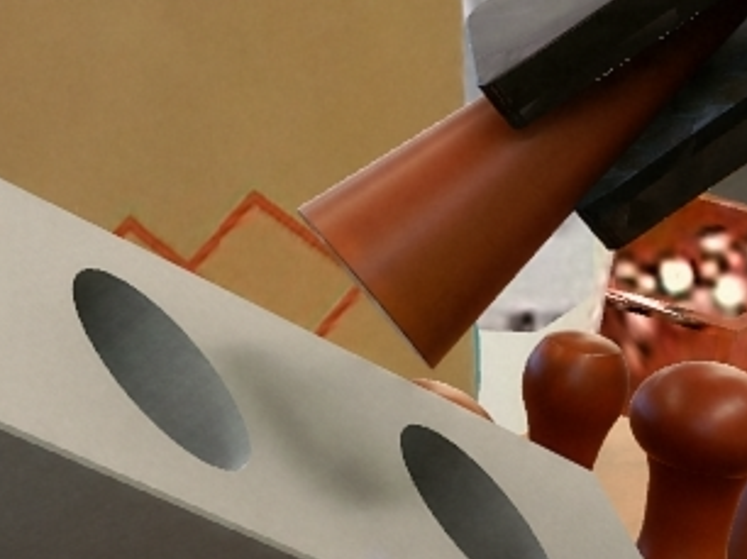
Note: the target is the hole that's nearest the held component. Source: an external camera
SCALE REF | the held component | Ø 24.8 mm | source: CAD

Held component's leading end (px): (363, 290)
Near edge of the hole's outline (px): (128, 396)
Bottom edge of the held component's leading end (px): (431, 371)
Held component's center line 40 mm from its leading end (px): (624, 72)
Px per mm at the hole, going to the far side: 2.9
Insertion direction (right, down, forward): [-0.73, 0.62, 0.29]
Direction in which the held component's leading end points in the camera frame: [-0.77, 0.64, -0.02]
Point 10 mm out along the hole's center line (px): (224, 315)
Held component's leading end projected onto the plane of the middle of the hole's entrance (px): (244, 391)
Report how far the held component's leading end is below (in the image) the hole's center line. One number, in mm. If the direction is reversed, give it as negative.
8
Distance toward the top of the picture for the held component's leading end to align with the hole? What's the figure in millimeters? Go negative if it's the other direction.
8
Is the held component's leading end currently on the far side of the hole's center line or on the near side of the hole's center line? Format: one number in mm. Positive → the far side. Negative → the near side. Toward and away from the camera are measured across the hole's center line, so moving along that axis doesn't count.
17
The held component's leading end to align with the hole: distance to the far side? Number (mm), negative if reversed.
-17
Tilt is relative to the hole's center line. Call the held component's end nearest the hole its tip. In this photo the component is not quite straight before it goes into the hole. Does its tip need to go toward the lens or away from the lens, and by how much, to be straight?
Away from the lens, 18.3°
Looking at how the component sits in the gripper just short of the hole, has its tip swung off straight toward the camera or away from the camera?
Its tip has swung 18.3° toward the camera.
